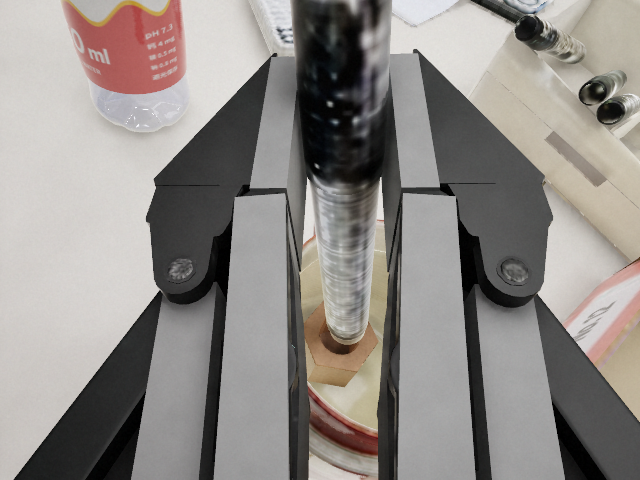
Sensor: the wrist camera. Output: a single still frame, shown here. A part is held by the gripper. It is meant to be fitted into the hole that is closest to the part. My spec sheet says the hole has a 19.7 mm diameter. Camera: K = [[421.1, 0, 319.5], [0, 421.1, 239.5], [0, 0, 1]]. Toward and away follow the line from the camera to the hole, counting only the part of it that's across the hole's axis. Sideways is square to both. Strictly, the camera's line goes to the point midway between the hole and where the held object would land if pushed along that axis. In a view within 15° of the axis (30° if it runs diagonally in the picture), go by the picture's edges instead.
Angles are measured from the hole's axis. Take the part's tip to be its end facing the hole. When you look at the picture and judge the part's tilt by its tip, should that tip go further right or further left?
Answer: The tip should go further left.
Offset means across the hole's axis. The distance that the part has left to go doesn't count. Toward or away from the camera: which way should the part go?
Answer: Away from the camera
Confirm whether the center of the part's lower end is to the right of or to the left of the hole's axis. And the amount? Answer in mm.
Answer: Right, 1.7 mm
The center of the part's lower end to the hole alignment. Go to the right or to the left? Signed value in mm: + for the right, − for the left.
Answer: -1.7
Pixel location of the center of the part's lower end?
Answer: (347, 328)
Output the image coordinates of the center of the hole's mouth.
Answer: (340, 333)
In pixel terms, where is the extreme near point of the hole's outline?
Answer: (329, 351)
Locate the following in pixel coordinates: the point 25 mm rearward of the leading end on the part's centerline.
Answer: (346, 304)
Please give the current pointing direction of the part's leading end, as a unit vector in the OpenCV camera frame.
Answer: [0.06, 0.56, 0.83]
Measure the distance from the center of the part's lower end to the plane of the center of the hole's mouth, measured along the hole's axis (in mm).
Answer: 11.1 mm
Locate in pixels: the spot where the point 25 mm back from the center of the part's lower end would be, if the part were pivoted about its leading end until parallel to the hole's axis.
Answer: (361, 305)
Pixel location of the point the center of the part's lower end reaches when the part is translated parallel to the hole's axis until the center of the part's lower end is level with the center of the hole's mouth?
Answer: (342, 337)
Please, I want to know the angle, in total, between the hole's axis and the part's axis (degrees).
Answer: 13 degrees
